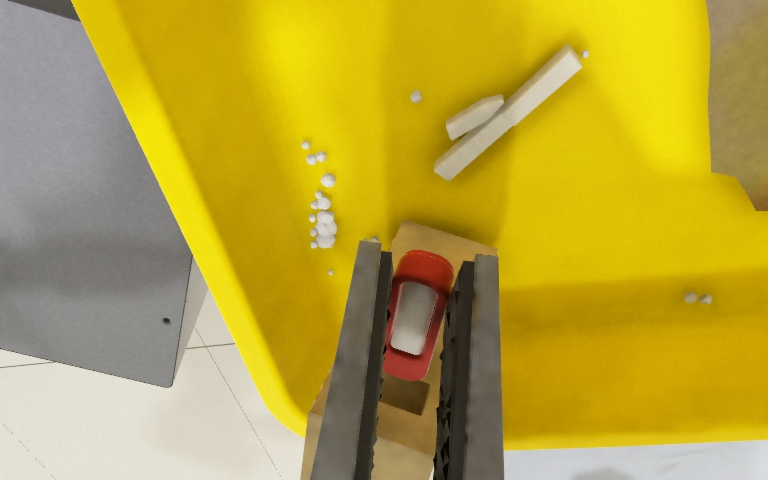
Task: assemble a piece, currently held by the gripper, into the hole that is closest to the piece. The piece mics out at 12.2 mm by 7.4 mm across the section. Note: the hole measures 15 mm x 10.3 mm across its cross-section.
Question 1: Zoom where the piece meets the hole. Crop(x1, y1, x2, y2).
crop(260, 180, 520, 440)
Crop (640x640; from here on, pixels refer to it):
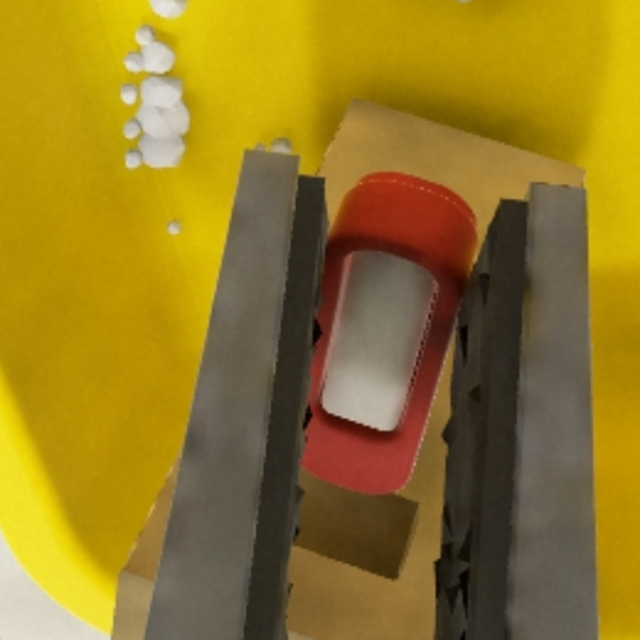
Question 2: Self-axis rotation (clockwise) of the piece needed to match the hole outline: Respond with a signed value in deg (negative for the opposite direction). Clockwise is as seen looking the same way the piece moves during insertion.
2
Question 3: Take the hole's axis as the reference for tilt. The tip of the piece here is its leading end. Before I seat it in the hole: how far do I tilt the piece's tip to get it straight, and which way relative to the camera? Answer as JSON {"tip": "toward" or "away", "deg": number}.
{"tip": "toward", "deg": 9}
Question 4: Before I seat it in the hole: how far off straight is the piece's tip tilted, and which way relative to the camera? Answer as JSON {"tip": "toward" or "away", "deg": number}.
{"tip": "away", "deg": 9}
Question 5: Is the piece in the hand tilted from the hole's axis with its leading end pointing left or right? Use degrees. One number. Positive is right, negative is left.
0
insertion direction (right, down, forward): [-0.14, 0.75, 0.65]
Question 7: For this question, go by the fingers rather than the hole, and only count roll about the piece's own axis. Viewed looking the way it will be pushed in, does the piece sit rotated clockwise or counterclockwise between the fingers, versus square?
clockwise
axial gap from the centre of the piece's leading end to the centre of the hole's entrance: 11.8 mm
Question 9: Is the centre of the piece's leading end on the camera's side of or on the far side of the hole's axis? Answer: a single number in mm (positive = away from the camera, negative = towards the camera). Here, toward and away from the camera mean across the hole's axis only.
-1.8
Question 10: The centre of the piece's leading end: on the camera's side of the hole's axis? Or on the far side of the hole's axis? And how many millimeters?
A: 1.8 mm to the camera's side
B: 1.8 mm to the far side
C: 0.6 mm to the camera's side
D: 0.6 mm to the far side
A
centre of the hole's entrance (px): (341,517)
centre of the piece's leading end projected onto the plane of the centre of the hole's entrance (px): (333,530)
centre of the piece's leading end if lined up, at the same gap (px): (359,443)
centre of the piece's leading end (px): (351,456)
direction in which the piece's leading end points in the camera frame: [-0.10, 0.64, 0.76]
